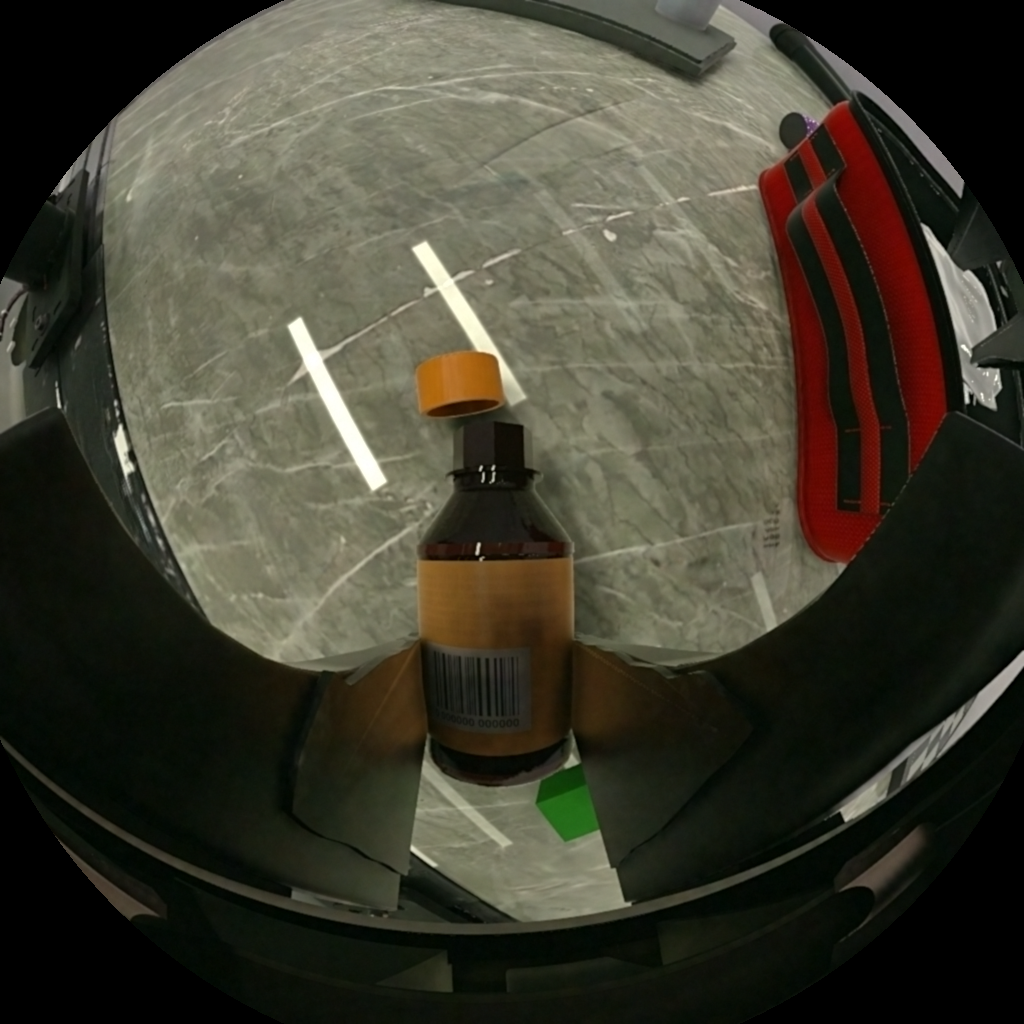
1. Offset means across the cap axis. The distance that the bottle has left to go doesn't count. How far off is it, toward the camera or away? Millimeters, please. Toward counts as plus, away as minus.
+12.9 mm

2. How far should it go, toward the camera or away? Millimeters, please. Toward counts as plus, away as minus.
-12.9 mm

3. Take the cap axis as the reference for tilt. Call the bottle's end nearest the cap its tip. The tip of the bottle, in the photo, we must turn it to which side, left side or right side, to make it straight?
left

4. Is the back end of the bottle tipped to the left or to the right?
left

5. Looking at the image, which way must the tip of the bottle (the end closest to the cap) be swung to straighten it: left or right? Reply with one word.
left

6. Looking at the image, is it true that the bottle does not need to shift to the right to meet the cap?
Yes

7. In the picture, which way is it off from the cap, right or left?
right

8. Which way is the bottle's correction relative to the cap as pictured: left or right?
Left

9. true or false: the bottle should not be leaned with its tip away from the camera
true

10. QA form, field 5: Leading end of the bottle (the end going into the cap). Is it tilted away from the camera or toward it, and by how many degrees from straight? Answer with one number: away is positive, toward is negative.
11°
